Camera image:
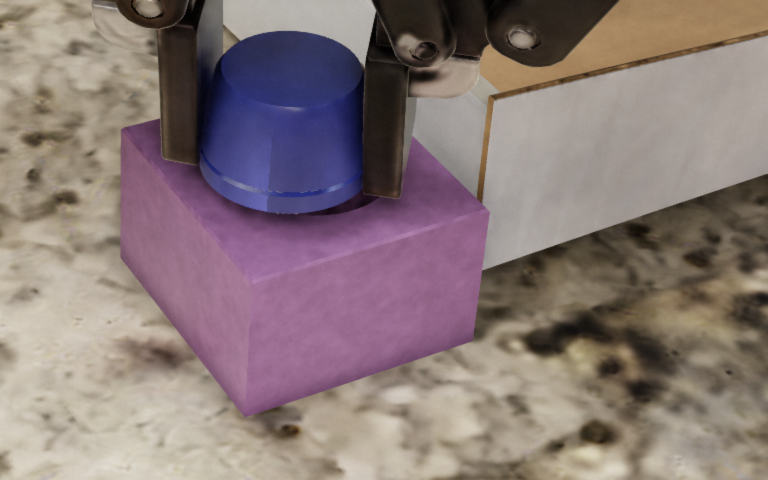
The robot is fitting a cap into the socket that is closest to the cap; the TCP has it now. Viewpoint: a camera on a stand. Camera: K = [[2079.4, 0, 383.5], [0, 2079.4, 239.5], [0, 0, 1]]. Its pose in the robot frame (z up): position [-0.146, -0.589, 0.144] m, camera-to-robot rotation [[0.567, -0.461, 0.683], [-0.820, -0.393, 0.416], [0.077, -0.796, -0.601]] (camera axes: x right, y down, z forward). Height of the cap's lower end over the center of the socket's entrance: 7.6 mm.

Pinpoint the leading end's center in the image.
[285, 166]

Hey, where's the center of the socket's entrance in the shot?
[309, 164]

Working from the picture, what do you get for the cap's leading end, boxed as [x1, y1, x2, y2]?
[199, 118, 371, 217]

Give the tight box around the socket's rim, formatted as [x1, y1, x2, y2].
[223, 117, 394, 215]

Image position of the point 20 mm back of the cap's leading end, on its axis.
[290, 75]

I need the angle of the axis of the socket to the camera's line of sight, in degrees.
55 degrees

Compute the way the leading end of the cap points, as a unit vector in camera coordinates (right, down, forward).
[-0.07, 0.79, 0.61]

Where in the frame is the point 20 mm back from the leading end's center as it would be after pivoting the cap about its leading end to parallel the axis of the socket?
[291, 74]

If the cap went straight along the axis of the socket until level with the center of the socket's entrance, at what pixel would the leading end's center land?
[283, 199]

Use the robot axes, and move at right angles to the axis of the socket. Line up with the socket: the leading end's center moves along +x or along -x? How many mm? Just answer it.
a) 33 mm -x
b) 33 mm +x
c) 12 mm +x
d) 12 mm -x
c

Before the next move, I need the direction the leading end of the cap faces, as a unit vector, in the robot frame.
[0.01, 0.00, -1.00]

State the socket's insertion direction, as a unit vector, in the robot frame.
[0.00, 0.00, -1.00]

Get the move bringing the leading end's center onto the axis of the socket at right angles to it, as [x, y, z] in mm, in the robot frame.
[12.2, 3.1, 0.0]

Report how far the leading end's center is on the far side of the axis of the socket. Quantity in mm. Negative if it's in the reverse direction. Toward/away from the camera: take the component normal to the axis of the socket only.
-12

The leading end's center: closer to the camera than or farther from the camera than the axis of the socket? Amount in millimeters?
Closer, 12 mm
